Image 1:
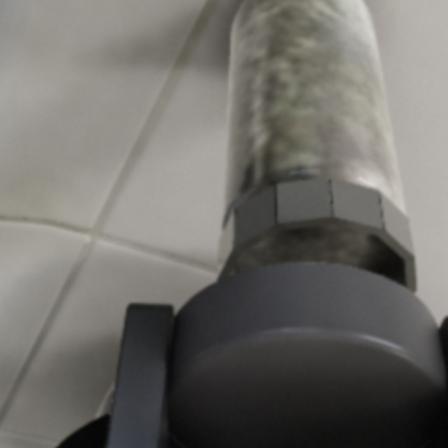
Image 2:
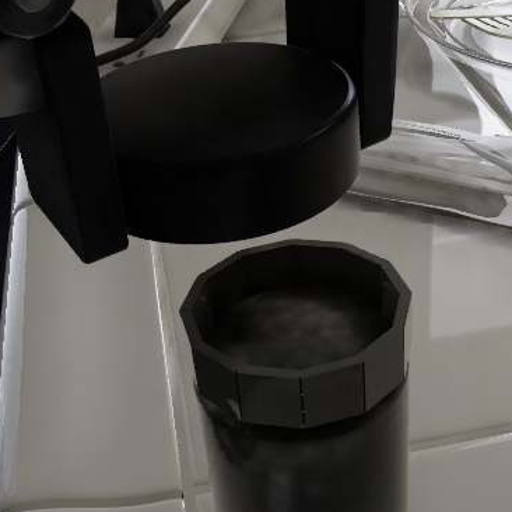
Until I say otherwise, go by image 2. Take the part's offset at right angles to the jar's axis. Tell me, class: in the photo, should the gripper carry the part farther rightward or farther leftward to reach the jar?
It should carry it farther rightward.
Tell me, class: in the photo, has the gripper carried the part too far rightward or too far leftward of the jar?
It has carried it too far leftward.
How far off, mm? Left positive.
9.9 mm
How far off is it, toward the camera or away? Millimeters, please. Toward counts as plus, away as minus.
-8.0 mm
